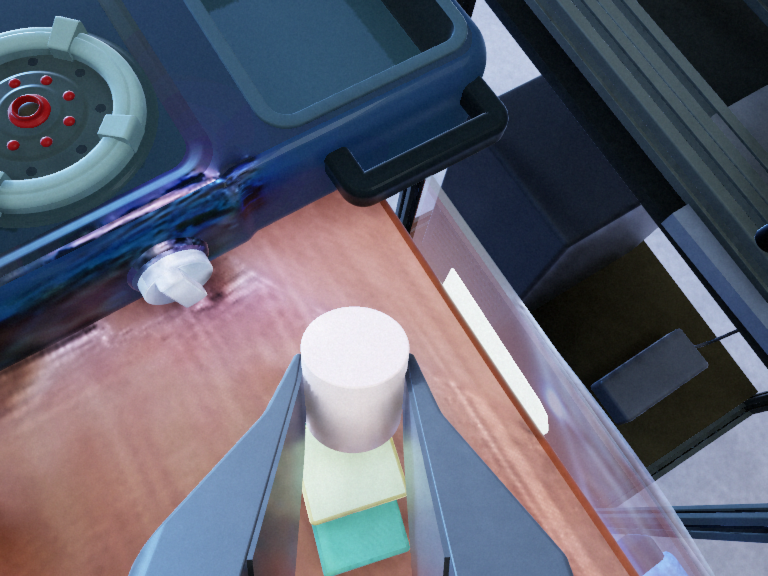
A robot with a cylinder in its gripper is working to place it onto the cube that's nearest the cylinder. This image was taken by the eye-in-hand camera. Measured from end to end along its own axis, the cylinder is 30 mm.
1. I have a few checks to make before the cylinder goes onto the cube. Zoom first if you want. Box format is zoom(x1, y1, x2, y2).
zoom(160, 176, 560, 576)
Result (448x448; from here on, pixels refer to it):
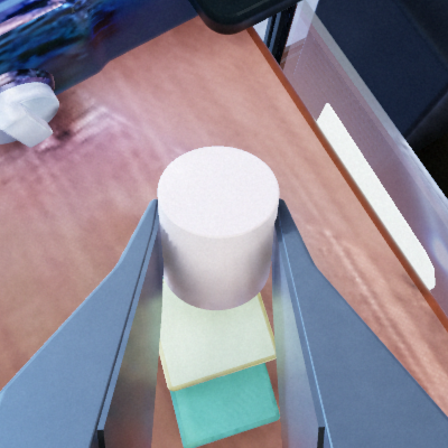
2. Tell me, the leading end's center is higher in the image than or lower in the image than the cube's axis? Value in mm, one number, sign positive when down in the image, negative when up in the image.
-13.7
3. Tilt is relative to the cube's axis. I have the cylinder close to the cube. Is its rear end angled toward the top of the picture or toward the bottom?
Top
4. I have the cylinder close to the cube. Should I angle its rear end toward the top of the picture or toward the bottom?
Bottom
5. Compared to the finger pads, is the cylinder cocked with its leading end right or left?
Left
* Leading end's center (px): (216, 263)
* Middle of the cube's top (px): (210, 321)
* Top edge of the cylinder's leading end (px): (216, 221)
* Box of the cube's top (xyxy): [140, 252, 281, 395]
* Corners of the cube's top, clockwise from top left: (140, 285), (248, 252), (281, 357), (169, 395)
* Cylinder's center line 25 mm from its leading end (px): (218, 201)
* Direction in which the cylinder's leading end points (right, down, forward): [-0.06, 0.73, 0.68]
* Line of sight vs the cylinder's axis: 36°
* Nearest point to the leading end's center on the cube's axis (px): (211, 317)
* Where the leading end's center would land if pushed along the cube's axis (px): (214, 269)
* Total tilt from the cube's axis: 27°
